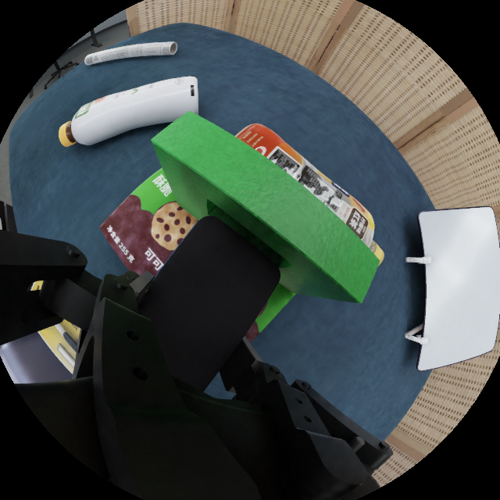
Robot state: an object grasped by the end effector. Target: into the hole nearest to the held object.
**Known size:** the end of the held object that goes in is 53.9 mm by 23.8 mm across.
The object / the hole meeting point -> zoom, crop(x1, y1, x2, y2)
crop(140, 160, 400, 420)
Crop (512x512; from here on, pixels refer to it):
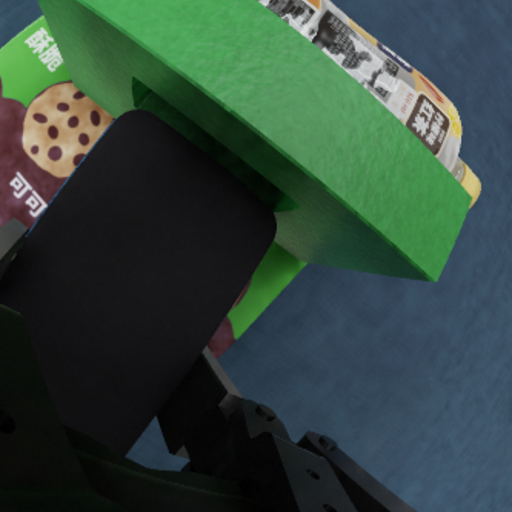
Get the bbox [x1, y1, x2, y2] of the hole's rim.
[130, 73, 304, 213]
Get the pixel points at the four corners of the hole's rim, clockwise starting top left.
[130, 73], [304, 208], [271, 213], [133, 106]
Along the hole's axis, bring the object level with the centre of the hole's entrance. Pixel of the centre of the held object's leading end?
[208, 155]
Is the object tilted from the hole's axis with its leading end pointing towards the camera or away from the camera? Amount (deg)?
1.0° away
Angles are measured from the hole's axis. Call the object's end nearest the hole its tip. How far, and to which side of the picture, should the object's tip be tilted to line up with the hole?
2.4° to the right
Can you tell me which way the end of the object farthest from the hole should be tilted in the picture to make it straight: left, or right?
Left
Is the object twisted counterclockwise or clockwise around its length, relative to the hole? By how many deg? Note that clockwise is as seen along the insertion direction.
13.2° clockwise
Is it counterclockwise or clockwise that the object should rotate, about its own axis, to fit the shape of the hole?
Counterclockwise
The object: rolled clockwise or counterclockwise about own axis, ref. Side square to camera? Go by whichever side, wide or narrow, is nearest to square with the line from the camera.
Clockwise
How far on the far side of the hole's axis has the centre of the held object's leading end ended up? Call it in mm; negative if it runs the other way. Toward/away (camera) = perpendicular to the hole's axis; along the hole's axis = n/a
3.4
